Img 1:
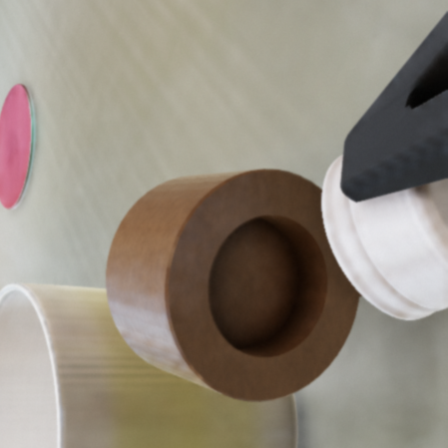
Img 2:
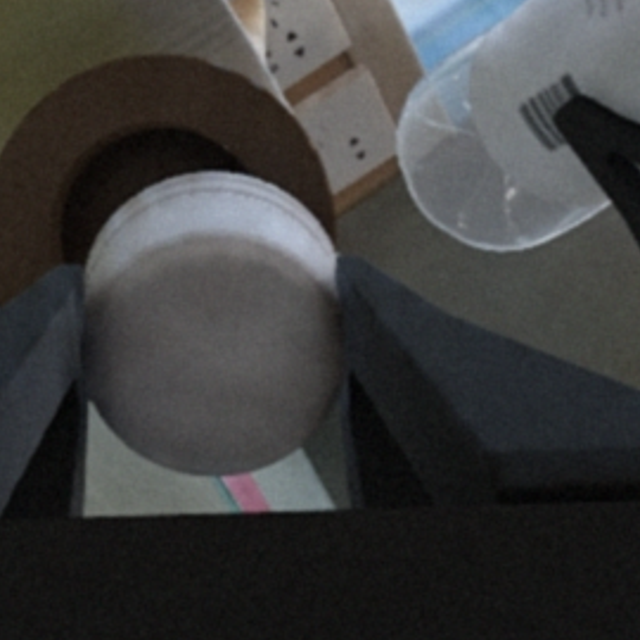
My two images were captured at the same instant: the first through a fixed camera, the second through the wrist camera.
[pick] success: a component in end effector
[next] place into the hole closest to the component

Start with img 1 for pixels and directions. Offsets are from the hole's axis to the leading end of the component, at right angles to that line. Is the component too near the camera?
Yes
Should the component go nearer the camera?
No
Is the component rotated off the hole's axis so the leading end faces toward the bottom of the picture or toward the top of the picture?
down
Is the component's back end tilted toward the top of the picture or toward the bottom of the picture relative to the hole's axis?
up
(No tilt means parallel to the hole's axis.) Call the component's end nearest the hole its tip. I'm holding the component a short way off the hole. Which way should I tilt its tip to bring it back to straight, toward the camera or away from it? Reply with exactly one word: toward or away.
away
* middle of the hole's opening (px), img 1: [269, 286]
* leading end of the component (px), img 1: [384, 233]
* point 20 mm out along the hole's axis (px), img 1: [331, 295]
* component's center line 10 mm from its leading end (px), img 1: [435, 213]
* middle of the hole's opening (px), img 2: [157, 231]
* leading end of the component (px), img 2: [212, 293]
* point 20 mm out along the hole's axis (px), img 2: [141, 228]
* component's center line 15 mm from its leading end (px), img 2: [214, 351]
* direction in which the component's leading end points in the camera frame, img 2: [0.00, -0.24, 0.97]
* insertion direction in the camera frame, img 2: [0.08, 0.16, 0.98]
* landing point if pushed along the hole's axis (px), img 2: [229, 288]
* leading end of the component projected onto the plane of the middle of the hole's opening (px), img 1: [257, 229]
